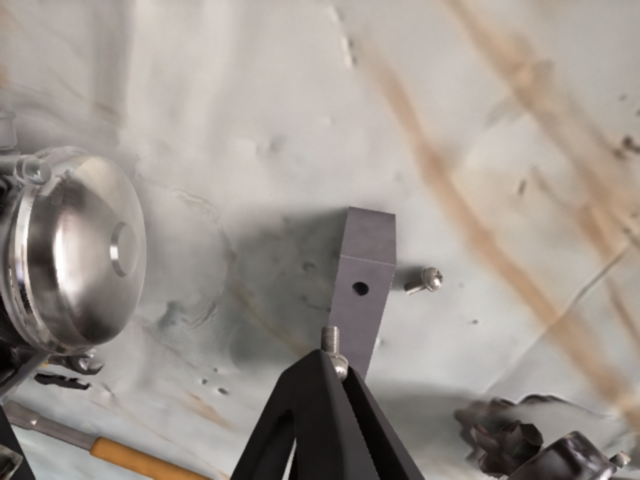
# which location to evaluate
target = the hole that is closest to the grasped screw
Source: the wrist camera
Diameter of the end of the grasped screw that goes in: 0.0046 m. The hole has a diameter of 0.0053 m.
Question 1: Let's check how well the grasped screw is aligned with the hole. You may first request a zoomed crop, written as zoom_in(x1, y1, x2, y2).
zoom_in(260, 240, 400, 380)
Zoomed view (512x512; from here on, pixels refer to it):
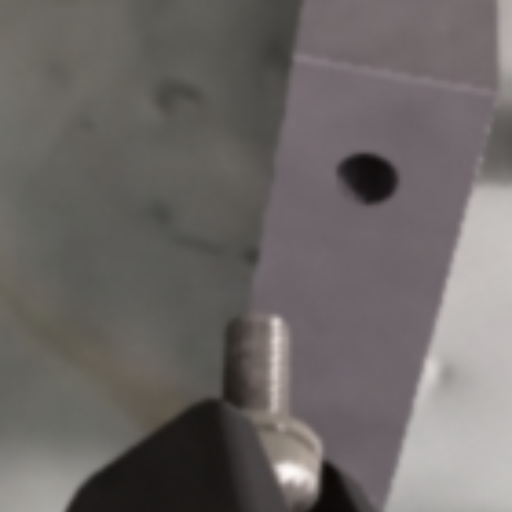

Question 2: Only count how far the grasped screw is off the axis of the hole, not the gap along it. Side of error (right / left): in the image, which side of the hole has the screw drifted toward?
Left

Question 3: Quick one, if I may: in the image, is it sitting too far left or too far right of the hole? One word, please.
left

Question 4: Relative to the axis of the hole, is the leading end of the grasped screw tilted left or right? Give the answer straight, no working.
Left

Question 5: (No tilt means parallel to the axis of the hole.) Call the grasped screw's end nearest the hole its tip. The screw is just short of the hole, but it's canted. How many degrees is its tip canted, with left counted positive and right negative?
+6°

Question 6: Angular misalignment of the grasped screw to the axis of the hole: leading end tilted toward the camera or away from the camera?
Toward

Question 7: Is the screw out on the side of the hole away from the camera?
No
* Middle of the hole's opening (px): [366, 179]
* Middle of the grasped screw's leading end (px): [257, 329]
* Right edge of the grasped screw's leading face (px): [289, 331]
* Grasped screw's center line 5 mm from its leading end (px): [255, 386]
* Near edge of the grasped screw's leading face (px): [259, 308]
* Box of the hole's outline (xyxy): [333, 153, 398, 204]
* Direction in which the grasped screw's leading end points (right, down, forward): [0.04, -0.63, 0.77]
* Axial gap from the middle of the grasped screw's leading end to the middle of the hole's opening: 21 mm
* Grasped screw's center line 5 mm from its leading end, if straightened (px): [248, 380]
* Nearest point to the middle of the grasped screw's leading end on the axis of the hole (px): [348, 356]
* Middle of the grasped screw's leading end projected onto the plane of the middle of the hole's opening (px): [286, 155]
